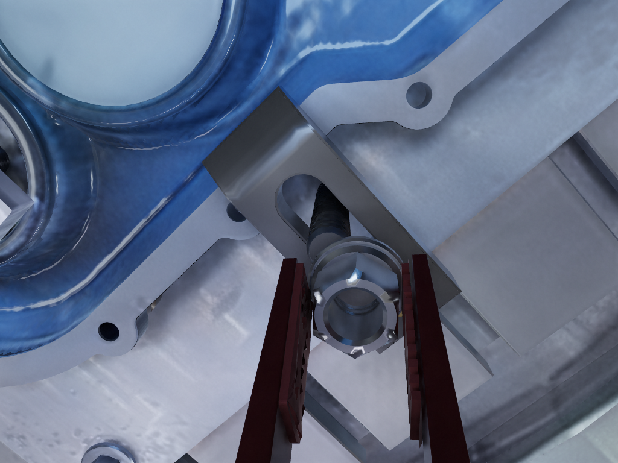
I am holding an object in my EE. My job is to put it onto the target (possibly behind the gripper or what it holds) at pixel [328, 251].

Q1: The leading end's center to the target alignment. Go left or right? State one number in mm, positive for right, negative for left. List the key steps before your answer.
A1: Leading end at (357, 284), target at (328, 251)
Gap along the axis ≈ 2.8 mm
Pushed straight on, it lands at (357, 280)
Its miss has a component of 28.2 px right
Scale that way ≈ 3.11 px/mm
Offset = 28.2 / 3.11 = 9.1 mm
Answer: -9.1
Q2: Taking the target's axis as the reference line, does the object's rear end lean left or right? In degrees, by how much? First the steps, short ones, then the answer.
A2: Leading end at (357, 284)
20 mm back along its center line: (355, 309)
If it were straight, that would be at (360, 311)
The difference has a component of 4.5 px left
At about 3.57 px/mm, that's 4.5 / 3.57 = 1.3 mm
Its rear end leans asin(1.3 / 20) = 4° that way, so its leading end points right
Answer: 4° left
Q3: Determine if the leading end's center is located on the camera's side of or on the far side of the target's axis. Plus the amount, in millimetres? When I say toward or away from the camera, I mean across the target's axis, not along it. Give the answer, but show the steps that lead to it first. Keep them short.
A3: Leading end at (357, 284), target at (328, 251)
Gap along the axis ≈ 2.8 mm
Pushed straight on, it lands at (357, 280)
Its miss has a component of 30.2 px away from the camera
Scale that way ≈ 2.91 px/mm
Offset = 30.2 / 2.91 = 10.4 mm
Answer: 10.4 mm to the far side
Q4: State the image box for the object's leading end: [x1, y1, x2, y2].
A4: [308, 236, 408, 329]
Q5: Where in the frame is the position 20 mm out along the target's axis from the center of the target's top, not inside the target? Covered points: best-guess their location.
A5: (327, 273)
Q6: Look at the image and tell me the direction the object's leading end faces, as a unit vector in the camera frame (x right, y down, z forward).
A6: [0.12, -0.26, 0.96]
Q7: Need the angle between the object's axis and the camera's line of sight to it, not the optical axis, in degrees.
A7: 21
